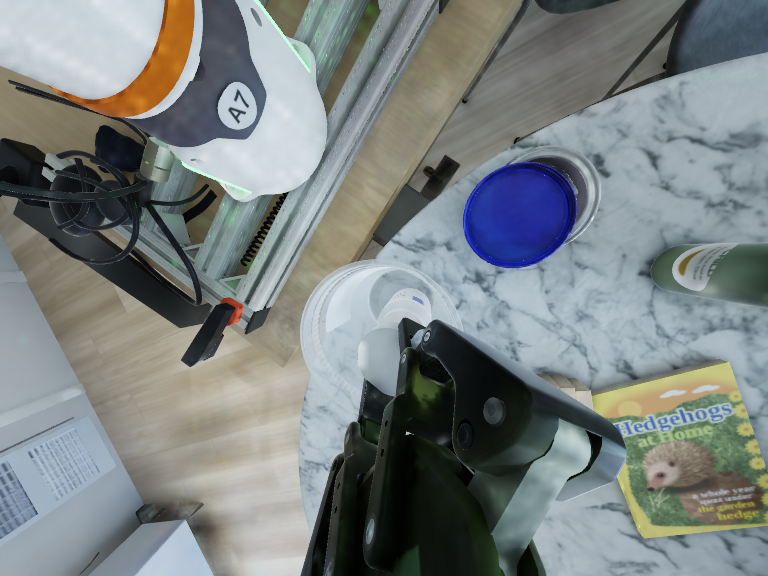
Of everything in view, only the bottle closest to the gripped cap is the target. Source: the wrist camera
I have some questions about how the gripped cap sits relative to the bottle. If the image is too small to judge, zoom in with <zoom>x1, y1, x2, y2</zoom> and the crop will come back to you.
<zoom>340, 270, 470, 400</zoom>
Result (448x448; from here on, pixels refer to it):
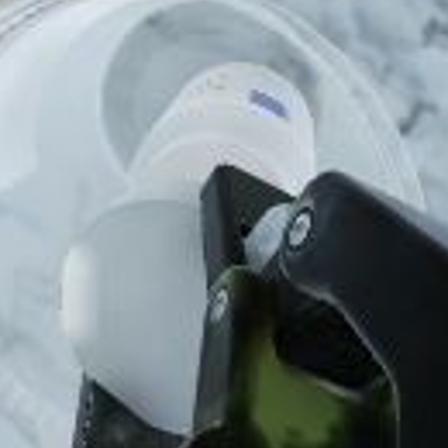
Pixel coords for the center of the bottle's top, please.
[211, 222]
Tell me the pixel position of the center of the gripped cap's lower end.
[191, 291]
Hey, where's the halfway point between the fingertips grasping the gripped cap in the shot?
[191, 284]
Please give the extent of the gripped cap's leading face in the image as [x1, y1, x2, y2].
[86, 178, 308, 399]
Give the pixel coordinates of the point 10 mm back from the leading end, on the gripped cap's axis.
[175, 313]
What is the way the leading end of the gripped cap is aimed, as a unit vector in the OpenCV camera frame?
[0.36, -0.17, 0.92]
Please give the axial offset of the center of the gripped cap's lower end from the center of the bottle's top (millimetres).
36.9 mm
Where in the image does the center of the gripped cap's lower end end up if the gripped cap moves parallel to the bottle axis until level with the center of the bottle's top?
[212, 225]
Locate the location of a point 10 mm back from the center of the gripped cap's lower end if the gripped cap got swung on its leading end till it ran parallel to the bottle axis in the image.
[184, 314]
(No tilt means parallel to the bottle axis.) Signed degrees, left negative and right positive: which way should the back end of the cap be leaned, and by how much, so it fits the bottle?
+9°
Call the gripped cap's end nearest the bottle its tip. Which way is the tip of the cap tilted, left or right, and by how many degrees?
Right, 9 degrees
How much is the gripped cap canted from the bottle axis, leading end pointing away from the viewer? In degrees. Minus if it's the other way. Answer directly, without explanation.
-4
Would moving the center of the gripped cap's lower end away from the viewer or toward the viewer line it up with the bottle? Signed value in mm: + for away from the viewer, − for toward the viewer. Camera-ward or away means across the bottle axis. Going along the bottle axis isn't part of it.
-0.6
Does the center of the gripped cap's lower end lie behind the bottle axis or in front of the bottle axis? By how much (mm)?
behind, 0.6 mm
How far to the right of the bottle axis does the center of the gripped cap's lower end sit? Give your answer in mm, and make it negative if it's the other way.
0.6
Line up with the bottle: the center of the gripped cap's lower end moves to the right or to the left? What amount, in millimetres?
left, 0.6 mm
